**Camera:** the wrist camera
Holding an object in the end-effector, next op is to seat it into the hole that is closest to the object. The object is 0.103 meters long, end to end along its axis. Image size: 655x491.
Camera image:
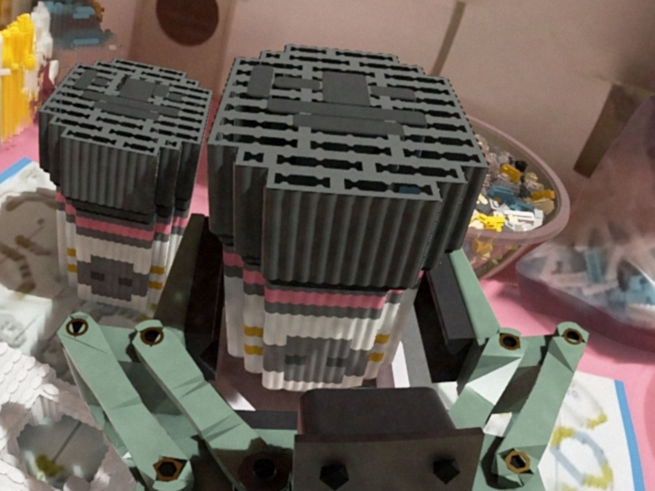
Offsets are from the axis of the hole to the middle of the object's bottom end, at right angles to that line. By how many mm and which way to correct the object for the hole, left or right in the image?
3 mm right
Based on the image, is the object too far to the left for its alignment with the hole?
Yes
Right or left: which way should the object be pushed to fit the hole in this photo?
It should be pushed to the right.
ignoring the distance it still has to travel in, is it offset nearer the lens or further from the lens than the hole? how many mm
further from the lens, 5 mm
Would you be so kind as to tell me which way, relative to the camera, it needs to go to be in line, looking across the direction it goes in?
Toward the camera
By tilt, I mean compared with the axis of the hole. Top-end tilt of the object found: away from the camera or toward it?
The top end is tilted 5° toward the camera.
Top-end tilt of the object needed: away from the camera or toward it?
The top end needs tilting 5° away from the camera.
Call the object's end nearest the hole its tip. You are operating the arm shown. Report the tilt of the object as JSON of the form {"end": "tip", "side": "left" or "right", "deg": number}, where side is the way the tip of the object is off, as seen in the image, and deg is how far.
{"end": "tip", "side": "right", "deg": 8}
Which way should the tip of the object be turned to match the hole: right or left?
Left
